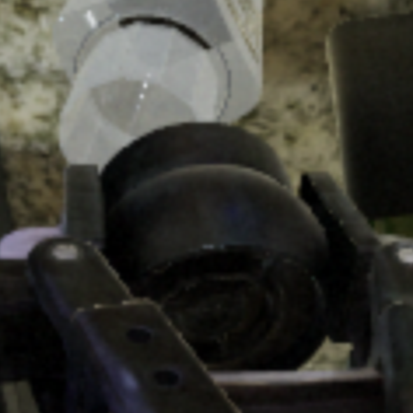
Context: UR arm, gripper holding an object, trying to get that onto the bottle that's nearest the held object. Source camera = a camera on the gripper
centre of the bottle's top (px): (132, 141)
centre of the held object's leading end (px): (190, 205)
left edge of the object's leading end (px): (89, 197)
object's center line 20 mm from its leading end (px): (203, 266)
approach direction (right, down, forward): [0.26, -0.50, 0.82]
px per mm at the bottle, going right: 3.7
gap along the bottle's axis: 29.2 mm
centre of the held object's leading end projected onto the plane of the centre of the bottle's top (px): (201, 138)
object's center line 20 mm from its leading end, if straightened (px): (180, 262)

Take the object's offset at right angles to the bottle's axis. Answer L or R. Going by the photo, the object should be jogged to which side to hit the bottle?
L

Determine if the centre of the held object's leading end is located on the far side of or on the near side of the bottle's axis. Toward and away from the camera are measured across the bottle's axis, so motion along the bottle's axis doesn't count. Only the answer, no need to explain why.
near side

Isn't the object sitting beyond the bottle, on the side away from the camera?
No

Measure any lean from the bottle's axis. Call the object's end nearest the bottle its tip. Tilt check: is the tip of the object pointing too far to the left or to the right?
left

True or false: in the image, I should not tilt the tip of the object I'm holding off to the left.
True
